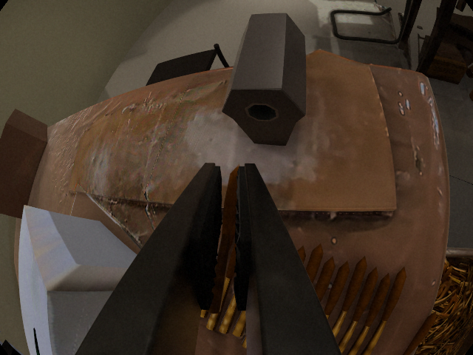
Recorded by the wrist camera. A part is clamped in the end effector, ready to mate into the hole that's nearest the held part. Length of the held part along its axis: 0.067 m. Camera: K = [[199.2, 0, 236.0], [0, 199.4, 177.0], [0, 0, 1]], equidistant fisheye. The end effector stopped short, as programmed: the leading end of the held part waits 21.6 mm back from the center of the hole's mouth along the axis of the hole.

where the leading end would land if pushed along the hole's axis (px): (247,119)
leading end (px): (239,163)
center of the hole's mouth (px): (261,112)
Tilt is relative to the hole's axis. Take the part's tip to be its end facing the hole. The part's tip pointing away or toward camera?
toward
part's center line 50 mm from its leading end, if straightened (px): (217,280)
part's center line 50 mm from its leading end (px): (218,277)
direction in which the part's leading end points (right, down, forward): [0.17, -0.97, 0.14]
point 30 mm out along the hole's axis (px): (251,181)
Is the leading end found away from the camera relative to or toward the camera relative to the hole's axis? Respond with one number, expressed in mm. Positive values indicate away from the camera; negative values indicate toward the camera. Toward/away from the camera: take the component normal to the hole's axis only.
+8.3
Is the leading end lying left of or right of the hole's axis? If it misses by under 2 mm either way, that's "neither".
left
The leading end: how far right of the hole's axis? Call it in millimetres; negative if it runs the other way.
-5.9
